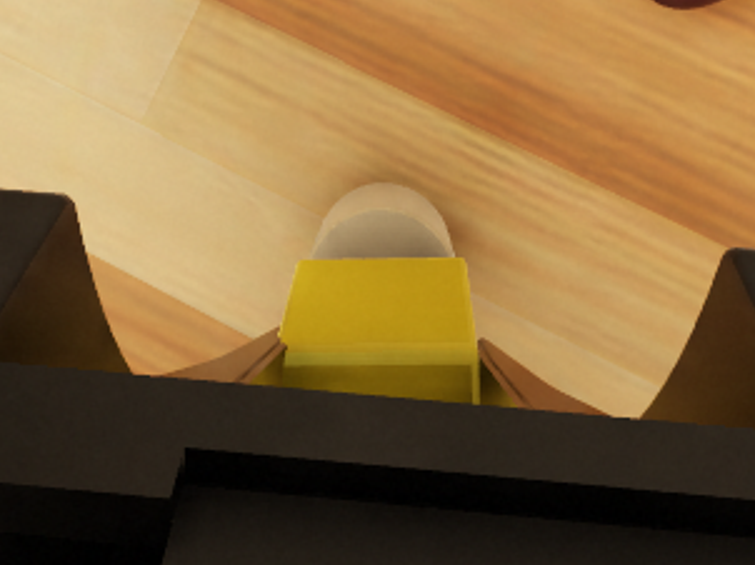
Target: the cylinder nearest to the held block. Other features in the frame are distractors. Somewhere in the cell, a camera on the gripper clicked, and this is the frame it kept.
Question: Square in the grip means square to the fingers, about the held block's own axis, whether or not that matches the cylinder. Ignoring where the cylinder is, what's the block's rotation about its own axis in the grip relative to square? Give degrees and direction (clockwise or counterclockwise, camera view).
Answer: 5° counterclockwise
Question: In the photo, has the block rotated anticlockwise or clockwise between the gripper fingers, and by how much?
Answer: It has rotated 5° anticlockwise between the fingers.
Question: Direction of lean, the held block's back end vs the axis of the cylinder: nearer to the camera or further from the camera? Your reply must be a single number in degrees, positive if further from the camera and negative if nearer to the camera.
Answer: 13
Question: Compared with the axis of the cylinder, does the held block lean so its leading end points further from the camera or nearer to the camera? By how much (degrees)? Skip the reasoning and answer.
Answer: 13° nearer
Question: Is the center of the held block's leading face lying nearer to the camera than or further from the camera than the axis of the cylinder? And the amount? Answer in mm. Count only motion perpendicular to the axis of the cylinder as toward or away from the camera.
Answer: 6 mm further
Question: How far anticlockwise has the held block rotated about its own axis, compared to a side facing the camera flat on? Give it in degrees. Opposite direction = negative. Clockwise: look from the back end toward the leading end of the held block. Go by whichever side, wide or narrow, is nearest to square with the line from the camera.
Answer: 5
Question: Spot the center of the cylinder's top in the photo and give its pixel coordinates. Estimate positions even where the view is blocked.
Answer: (381, 291)
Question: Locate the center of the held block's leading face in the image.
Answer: (383, 338)
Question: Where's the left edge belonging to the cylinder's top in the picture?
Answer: (301, 285)
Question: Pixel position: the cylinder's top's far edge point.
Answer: (376, 378)
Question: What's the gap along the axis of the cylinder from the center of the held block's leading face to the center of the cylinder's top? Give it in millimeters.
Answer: Hard to tell from nearly end-on: roughly 0 to 13 mm. A look from the side would settle it.
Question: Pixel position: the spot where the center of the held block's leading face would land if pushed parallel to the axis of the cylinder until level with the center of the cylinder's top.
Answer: (384, 328)
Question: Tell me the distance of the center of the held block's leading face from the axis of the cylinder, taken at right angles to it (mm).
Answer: 6
